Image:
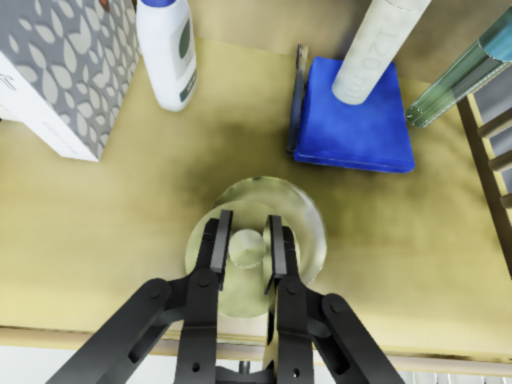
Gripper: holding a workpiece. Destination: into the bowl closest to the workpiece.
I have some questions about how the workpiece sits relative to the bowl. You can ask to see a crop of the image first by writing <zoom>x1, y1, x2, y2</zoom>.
<zoom>170, 104, 450, 384</zoom>
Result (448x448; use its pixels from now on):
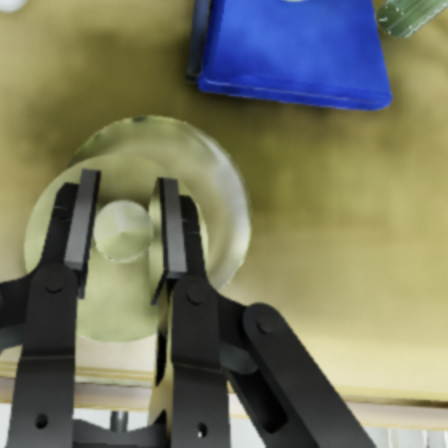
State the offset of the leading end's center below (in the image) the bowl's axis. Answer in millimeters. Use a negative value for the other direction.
18
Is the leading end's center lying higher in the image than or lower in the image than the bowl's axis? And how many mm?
18 mm lower
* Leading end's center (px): (118, 241)
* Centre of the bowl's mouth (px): (156, 205)
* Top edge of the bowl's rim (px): (154, 121)
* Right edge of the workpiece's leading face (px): (207, 242)
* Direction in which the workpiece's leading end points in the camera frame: [-0.11, 0.37, 0.92]
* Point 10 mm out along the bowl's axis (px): (160, 199)
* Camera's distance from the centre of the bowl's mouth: 17.9 cm
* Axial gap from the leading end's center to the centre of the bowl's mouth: 9 mm
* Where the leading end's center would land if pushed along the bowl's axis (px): (116, 244)
